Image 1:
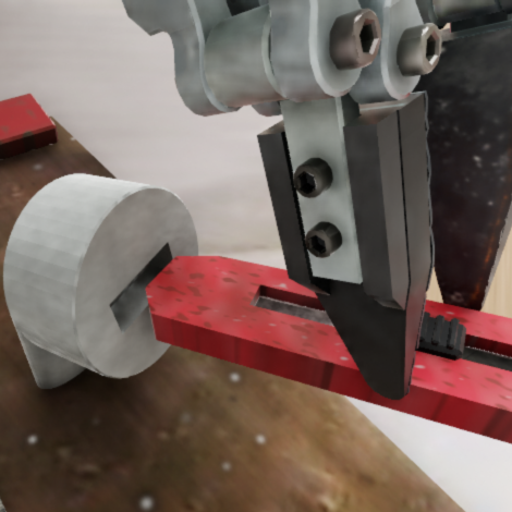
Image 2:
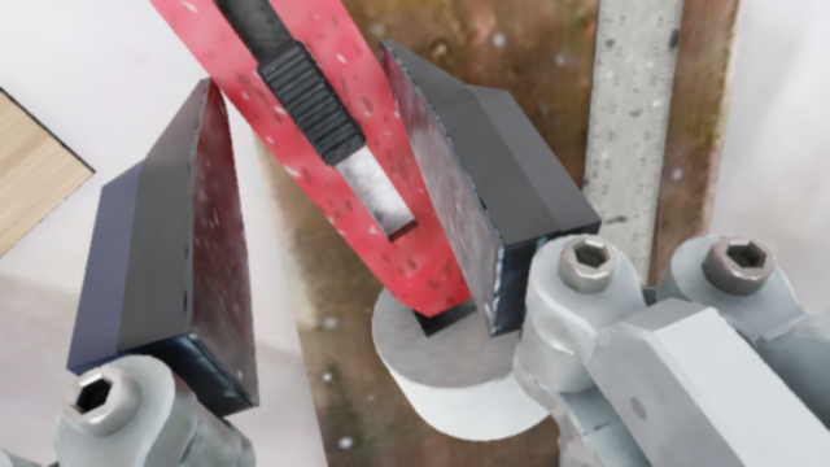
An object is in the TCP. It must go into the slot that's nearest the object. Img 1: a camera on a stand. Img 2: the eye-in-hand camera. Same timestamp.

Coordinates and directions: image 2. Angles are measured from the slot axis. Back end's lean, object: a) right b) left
b
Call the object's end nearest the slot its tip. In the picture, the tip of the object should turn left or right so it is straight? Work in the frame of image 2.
left
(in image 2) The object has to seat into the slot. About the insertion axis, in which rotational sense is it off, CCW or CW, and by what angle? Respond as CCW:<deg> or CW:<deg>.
CW:4
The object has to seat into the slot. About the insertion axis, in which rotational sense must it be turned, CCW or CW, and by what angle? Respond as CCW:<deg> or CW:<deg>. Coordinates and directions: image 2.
CCW:4
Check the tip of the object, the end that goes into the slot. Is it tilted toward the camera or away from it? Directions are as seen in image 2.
Toward the camera
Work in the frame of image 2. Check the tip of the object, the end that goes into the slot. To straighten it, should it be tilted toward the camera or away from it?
Away from it
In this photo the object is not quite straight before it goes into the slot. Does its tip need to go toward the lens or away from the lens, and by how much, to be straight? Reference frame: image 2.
Away from the lens, 6°
